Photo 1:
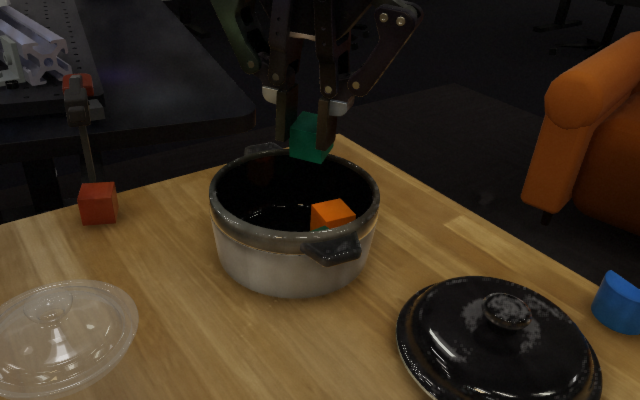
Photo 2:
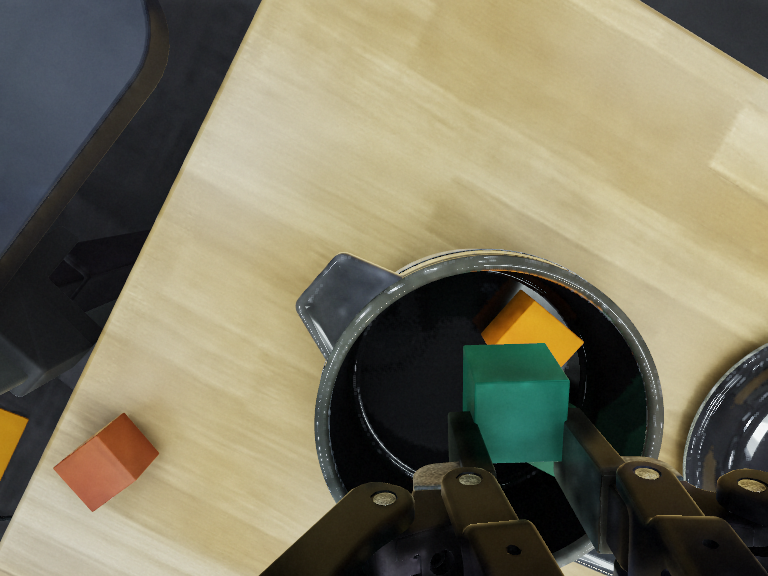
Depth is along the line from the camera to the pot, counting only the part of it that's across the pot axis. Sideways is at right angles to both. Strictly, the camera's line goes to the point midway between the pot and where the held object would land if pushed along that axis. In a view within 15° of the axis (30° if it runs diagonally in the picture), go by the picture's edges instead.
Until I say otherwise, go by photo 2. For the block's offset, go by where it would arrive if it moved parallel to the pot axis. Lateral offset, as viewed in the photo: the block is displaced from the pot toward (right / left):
Right

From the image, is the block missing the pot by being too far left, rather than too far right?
No

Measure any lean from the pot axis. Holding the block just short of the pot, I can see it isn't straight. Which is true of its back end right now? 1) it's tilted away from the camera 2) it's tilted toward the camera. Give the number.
1

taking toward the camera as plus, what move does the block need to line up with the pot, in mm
-21.9 mm

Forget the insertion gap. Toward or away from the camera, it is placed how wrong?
Too much toward the camera

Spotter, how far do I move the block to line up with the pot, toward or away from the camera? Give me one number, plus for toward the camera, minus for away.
-21.9 mm
